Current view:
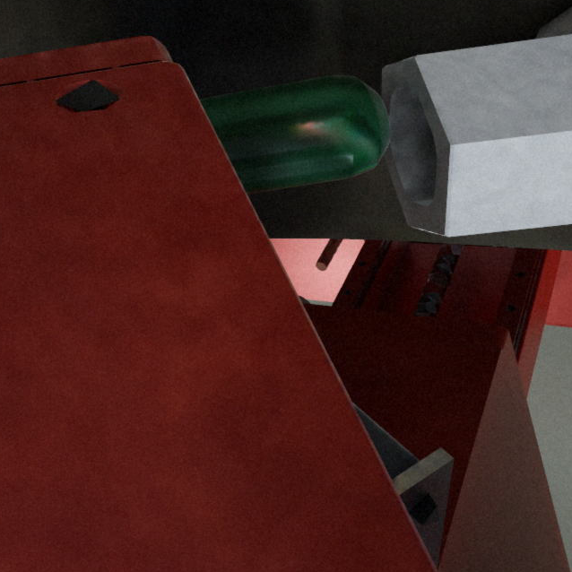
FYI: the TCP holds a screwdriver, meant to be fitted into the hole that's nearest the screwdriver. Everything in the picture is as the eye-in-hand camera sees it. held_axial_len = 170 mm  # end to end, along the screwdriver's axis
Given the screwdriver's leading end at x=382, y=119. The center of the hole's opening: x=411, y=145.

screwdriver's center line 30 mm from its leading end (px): x=262, y=138
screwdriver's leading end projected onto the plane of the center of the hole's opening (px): x=400, y=117
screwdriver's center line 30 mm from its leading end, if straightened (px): x=260, y=134
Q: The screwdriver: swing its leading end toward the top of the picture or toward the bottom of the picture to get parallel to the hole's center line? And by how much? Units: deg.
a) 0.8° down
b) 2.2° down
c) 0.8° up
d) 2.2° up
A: b
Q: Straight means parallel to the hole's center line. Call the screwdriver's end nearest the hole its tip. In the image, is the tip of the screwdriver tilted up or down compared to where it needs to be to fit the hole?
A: up
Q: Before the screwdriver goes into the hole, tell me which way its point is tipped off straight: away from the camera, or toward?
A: Away
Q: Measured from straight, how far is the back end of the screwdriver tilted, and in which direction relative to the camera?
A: 3.7°, toward the camera
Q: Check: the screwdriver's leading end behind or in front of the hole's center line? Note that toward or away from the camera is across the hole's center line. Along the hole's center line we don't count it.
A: behind
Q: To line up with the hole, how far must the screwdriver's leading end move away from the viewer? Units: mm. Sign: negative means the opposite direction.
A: -4
